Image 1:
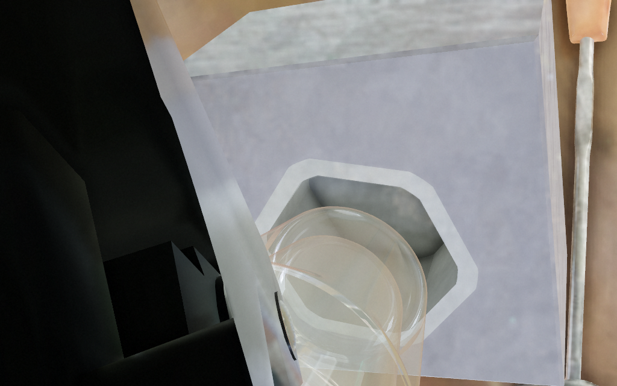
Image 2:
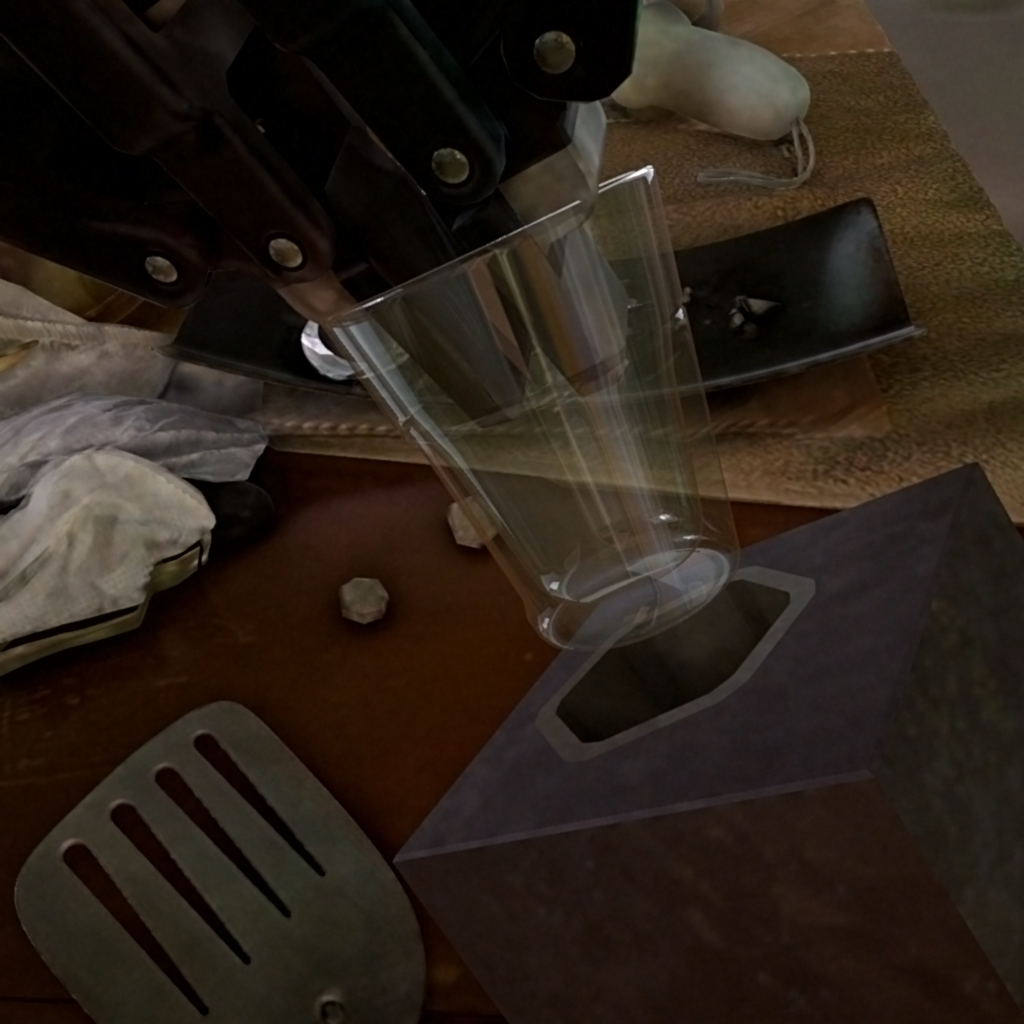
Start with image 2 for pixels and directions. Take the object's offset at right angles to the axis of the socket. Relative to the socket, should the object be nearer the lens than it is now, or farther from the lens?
Farther
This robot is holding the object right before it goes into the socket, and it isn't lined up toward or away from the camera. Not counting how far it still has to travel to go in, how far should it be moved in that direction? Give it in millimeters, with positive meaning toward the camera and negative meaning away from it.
-2.7 mm
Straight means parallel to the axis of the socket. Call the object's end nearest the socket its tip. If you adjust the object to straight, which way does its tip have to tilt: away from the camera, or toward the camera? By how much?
Toward the camera, 7 degrees
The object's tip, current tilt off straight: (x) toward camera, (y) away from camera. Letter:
y
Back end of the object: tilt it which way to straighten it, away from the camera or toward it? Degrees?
Away from the camera, 7°
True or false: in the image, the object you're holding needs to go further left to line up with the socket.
True
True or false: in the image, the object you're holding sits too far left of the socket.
False
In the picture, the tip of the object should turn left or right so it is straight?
right
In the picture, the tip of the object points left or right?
left
